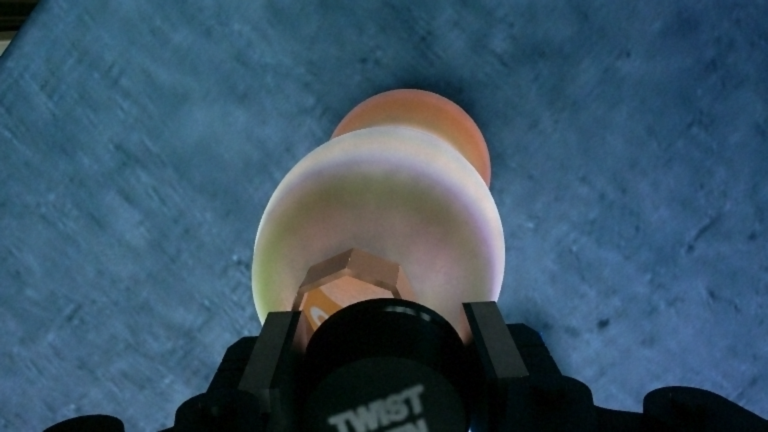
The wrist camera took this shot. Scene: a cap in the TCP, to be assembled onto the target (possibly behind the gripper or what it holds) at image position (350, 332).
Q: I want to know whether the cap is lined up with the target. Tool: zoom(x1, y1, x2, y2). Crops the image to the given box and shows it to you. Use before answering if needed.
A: zoom(190, 52, 570, 432)
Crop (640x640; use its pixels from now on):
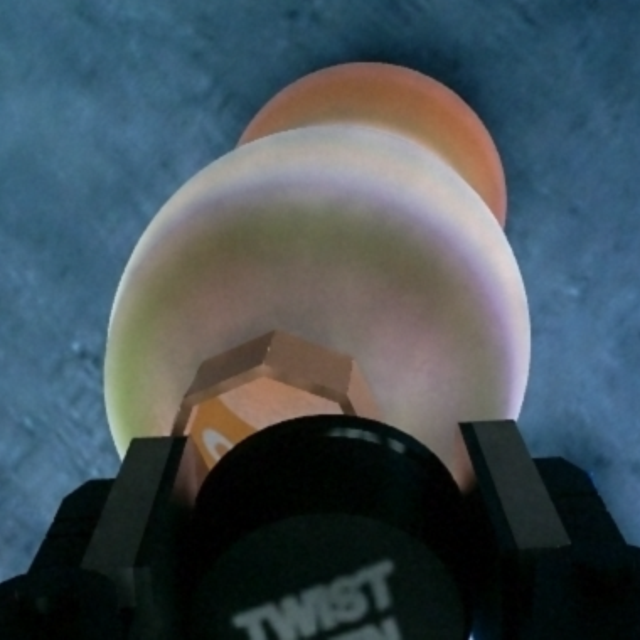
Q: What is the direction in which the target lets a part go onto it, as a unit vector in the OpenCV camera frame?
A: [0.07, -0.25, 0.96]
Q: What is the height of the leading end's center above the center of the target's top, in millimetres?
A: 3.7 mm
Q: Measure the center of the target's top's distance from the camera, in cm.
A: 15.6 cm
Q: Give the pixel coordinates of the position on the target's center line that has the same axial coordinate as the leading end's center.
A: (266, 485)
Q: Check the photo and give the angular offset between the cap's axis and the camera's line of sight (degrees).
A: 35°
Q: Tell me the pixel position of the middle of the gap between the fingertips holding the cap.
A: (328, 524)
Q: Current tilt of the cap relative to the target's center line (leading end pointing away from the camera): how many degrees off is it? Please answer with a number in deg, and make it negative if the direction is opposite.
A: -8
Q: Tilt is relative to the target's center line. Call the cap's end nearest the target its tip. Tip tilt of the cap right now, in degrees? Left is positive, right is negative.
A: +7°
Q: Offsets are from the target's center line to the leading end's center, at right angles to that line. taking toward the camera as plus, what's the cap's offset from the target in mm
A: -4.4 mm
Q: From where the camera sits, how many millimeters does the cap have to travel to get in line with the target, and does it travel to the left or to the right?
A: 8.4 mm, to the left
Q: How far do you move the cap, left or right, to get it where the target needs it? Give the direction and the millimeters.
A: 8.4 mm left
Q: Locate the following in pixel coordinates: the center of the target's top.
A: (270, 472)
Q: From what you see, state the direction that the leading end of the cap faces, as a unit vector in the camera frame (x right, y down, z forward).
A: [-0.01, -0.40, 0.92]
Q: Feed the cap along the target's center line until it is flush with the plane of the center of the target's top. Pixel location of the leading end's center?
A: (331, 521)
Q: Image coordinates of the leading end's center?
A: (329, 535)
